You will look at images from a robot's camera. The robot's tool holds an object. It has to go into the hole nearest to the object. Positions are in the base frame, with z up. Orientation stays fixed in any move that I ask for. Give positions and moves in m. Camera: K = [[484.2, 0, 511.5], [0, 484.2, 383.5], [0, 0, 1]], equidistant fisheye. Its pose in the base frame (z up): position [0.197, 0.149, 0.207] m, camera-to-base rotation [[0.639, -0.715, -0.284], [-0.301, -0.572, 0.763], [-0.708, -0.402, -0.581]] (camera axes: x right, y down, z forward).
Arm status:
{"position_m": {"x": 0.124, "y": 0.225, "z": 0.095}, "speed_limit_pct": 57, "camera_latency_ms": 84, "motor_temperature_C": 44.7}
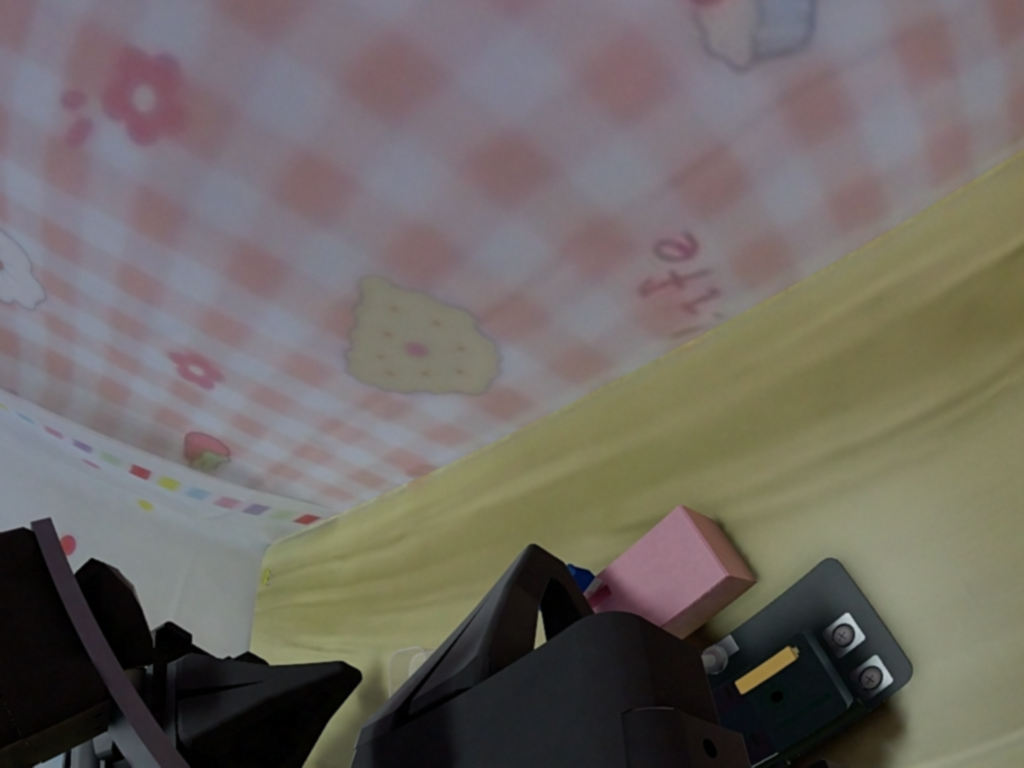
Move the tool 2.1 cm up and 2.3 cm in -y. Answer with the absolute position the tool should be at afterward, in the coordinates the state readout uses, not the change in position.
{"x": 0.124, "y": 0.202, "z": 0.116}

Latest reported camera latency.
84 ms
